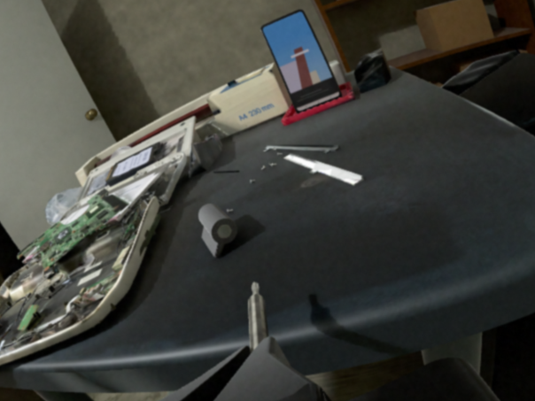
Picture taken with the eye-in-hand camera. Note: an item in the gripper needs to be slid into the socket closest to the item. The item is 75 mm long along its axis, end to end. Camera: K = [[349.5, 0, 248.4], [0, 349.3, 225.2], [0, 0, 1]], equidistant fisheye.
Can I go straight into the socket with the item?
No. Swing the item's rear end 17° right and 5° up in the image, pivoting on its leading end. Shift the item 9.1 mm right and 3.0 mm down in the image. Then slide it straight in.
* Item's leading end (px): (254, 282)
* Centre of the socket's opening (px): (224, 231)
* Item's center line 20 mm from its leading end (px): (256, 307)
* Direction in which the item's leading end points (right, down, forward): [-0.03, -0.38, 0.93]
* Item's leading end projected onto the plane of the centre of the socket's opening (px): (211, 228)
